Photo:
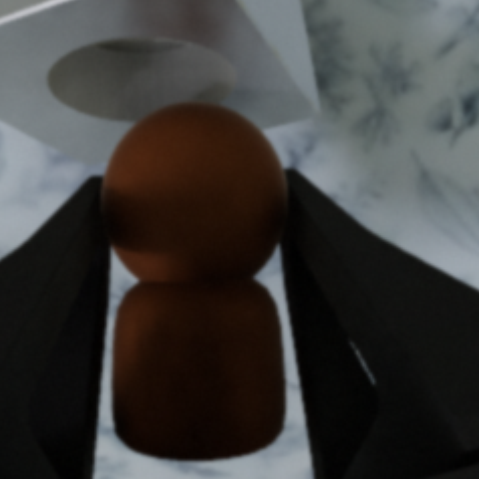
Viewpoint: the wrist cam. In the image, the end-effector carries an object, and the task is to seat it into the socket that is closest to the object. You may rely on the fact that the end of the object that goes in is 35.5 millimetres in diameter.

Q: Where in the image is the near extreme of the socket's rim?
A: (135, 37)
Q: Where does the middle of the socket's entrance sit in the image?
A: (142, 85)
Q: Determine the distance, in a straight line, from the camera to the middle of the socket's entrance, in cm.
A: 10.9 cm
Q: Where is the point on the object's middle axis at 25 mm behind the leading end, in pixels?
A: (195, 228)
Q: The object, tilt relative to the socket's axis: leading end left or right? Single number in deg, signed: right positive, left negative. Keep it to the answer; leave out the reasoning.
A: 1
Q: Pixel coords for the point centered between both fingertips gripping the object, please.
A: (193, 196)
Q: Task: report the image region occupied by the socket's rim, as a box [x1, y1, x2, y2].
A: [47, 37, 236, 121]
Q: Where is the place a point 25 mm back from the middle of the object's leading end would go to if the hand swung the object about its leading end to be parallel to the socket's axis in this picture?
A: (199, 226)
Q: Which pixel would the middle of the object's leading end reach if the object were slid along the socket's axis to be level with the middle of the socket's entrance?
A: (191, 98)
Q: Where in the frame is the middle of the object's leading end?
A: (191, 104)
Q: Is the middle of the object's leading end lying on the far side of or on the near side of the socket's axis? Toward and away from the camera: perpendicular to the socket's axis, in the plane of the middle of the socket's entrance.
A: Far side
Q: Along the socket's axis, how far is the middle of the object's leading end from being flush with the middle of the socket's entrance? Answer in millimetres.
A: 1.3 mm
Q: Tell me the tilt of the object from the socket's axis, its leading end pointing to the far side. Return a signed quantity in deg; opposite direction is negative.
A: -8
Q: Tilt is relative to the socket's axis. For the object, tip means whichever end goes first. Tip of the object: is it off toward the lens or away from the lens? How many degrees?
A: Toward the lens, 8°
